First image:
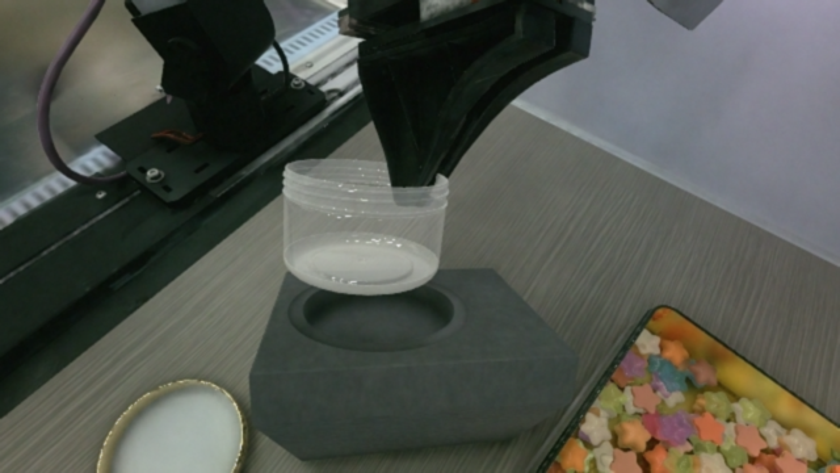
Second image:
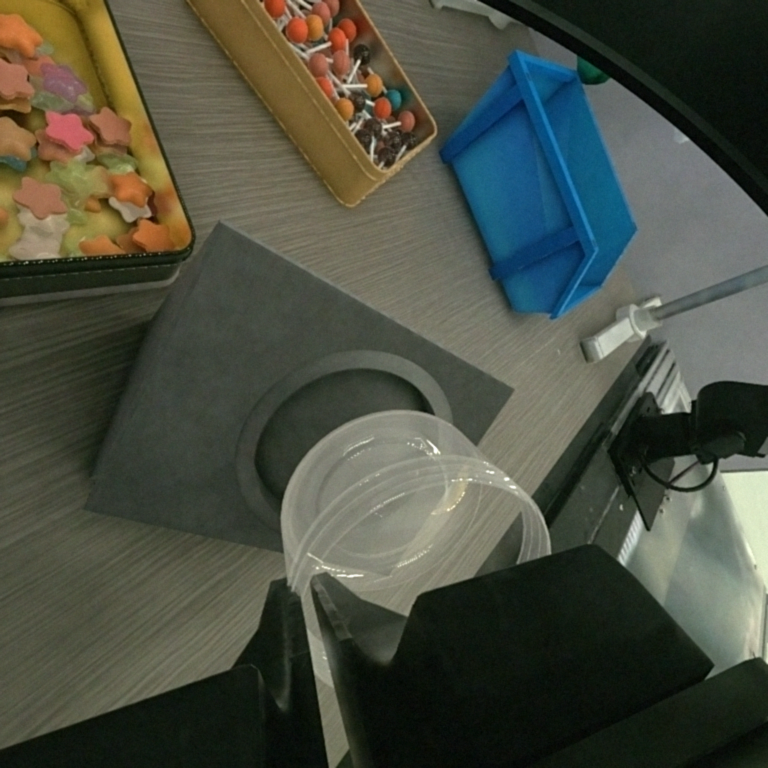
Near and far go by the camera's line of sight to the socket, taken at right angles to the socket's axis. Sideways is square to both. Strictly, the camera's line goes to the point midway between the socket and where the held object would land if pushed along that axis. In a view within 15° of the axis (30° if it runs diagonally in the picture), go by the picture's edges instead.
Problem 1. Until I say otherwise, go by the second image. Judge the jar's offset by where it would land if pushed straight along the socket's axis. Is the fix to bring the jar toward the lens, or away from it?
Toward the lens, 9.2 mm.
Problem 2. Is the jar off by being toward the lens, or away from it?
Away from the lens, 9.2 mm.
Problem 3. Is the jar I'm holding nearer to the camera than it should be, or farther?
It's farther than it should be.
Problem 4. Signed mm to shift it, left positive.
4.1 mm
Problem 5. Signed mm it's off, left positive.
-4.1 mm
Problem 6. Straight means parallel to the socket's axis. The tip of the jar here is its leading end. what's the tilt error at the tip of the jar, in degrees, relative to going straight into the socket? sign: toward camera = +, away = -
-3.4°
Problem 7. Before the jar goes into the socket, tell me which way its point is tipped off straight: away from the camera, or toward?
Away
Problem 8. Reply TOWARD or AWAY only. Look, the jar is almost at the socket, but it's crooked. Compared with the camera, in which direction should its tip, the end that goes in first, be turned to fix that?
TOWARD
